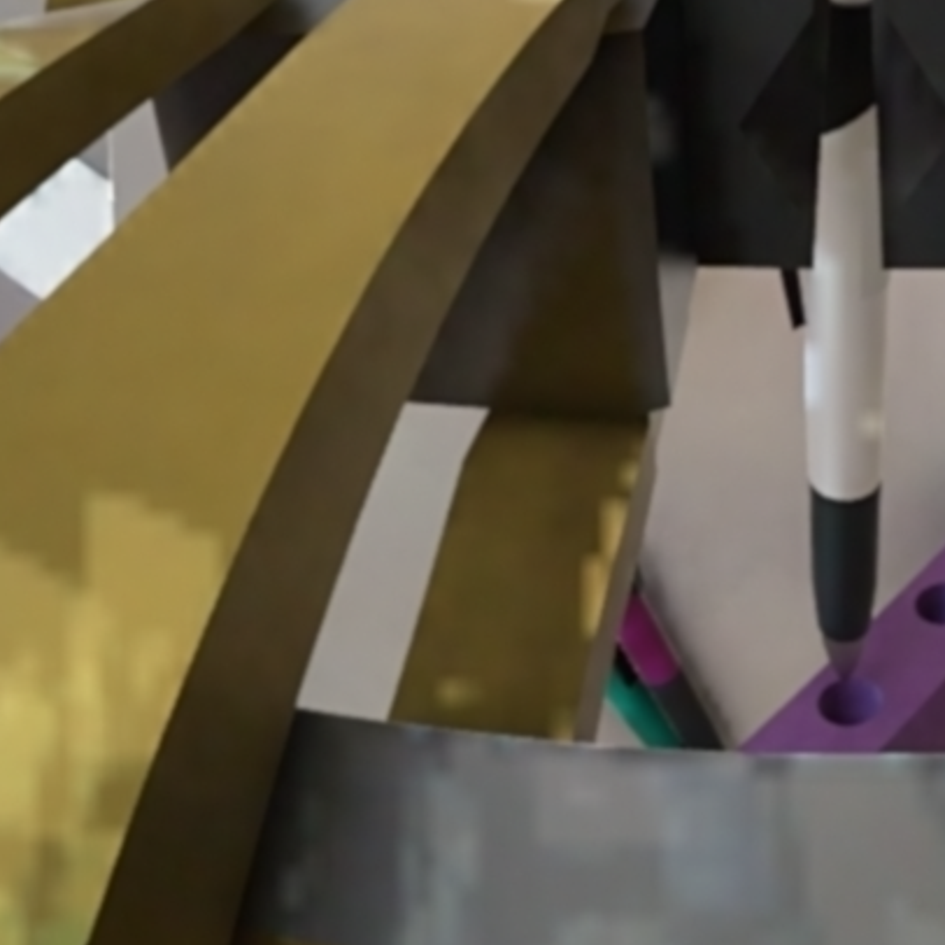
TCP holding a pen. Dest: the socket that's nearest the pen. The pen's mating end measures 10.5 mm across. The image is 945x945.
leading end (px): [844, 677]
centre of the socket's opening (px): [849, 701]
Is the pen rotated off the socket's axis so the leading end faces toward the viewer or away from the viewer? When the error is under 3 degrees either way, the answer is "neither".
away
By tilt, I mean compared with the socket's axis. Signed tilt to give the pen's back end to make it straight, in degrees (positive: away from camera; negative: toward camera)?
+8°
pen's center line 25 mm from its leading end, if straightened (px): [826, 582]
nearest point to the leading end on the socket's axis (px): [845, 678]
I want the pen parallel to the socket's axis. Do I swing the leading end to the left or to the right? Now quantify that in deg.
right, 6 degrees
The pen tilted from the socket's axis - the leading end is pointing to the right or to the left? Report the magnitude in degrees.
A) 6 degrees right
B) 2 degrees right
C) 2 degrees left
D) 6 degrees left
D
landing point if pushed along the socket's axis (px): [848, 701]
